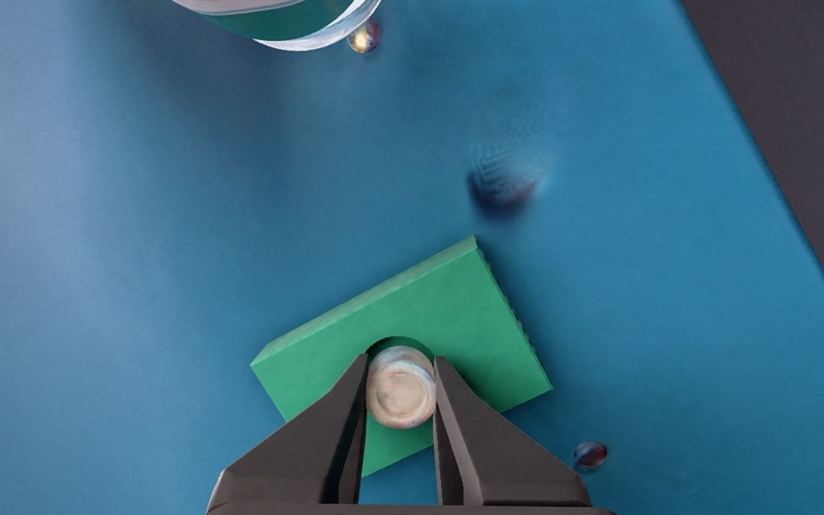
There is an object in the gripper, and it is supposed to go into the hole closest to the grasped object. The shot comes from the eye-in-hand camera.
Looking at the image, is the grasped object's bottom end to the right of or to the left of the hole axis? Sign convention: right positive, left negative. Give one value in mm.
0

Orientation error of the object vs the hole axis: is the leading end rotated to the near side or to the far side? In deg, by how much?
0.8 deg to the far side

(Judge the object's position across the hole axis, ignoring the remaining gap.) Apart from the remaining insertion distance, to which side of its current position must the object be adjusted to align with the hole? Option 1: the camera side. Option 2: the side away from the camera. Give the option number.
2

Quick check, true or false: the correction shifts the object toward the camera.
False
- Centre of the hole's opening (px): (399, 375)
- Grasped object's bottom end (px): (400, 377)
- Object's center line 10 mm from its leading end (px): (401, 391)
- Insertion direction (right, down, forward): [0.06, -0.21, 0.98]
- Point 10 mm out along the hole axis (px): (397, 389)
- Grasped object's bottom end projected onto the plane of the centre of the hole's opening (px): (401, 373)
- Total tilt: 4.7 deg
